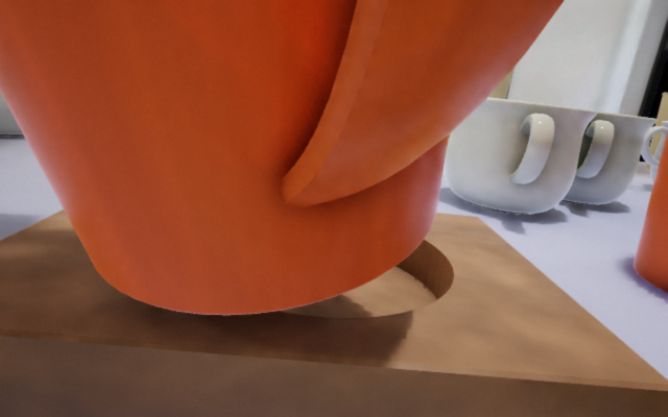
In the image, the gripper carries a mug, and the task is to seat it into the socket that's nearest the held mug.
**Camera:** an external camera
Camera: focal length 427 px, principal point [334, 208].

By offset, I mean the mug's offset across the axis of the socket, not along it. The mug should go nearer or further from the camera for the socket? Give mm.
Further, 21 mm.
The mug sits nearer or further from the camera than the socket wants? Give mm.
Nearer, 21 mm.
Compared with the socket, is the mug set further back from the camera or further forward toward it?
Further forward
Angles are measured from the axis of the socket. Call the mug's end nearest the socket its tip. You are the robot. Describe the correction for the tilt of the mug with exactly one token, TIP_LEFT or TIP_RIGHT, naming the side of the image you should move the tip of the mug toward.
TIP_LEFT
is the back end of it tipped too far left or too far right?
left
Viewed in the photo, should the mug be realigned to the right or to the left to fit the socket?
Right
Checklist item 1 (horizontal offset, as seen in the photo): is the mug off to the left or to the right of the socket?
Left
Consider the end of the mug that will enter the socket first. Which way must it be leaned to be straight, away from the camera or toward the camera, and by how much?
Toward the camera, 14°
